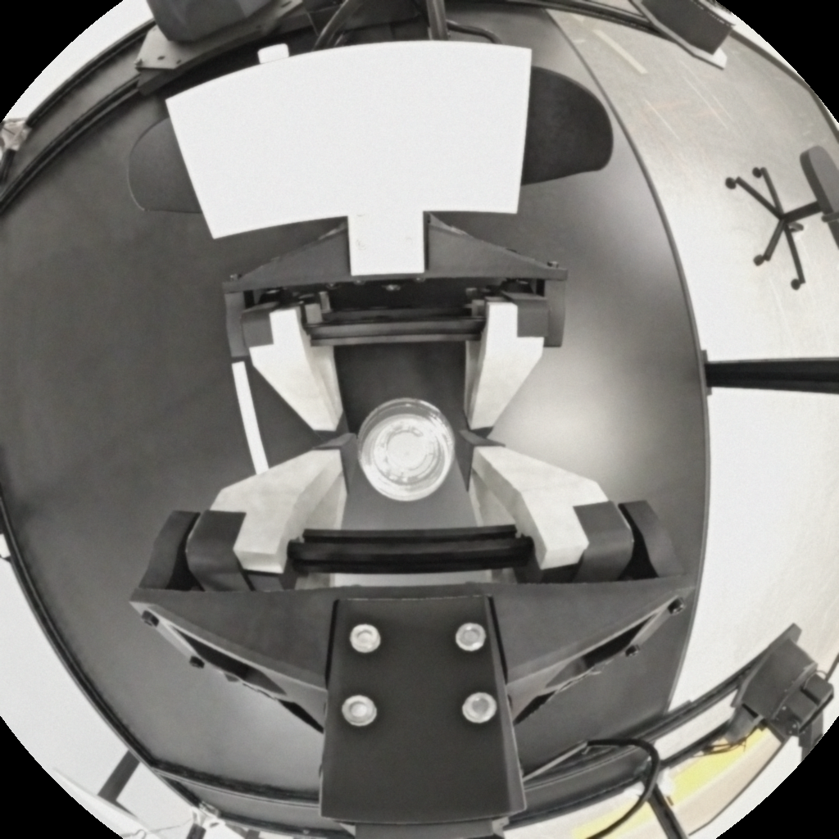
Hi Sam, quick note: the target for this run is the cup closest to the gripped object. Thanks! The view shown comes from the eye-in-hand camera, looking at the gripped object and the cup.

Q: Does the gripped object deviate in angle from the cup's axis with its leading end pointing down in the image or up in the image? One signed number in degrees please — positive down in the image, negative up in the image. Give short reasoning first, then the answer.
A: Leading end at (406, 448)
10 mm back along its center line: (406, 454)
If it were straight, that would be at (405, 452)
The difference has a component of 1.5 px down in the image
At about 2.18 px/mm, that's 1.5 / 2.18 = 0.7 mm
Its back end leans asin(0.7 / 10) = 4° that way, so its leading end points up in the image
=> -4

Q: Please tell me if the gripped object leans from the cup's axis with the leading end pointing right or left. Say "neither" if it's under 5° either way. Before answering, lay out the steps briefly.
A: Leading end at (406, 448)
10 mm back along its center line: (406, 454)
If it were straight, that would be at (405, 452)
The difference has a component of 0.4 px right
At about 2.22 px/mm, that's 0.4 / 2.22 = 0.2 mm
Its back end leans asin(0.2 / 10) = 1° that way, so its leading end points left
=> neither

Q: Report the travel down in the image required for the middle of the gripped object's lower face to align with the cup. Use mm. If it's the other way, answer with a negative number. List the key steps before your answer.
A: Leading end at (406, 448), cup at (406, 458)
Gap along the axis ≈ 4.2 mm
Pushed straight on, it lands at (406, 447)
Its miss has a component of 11.8 px up in the image
Scale that way ≈ 2.0 px/mm
Offset = 11.8 / 2.0 = 5.9 mm
=> 5.9
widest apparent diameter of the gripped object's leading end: 98 px
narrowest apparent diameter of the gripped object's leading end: 97 px
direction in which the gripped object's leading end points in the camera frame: [-0.04, -0.17, 0.99]
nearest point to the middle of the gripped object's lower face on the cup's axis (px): (405, 460)
